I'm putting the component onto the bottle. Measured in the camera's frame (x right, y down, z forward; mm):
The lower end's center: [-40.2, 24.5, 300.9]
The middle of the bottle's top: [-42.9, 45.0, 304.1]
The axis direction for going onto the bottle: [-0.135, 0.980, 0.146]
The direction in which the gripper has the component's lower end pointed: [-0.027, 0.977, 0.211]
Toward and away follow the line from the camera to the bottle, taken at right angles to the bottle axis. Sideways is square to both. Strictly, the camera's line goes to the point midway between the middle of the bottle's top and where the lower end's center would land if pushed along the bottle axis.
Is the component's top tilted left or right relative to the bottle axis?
Left

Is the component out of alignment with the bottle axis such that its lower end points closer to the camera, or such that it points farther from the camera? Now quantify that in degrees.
Farther, 3°

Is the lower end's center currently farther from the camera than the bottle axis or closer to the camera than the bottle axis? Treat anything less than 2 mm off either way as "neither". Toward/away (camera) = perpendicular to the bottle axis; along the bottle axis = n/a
neither
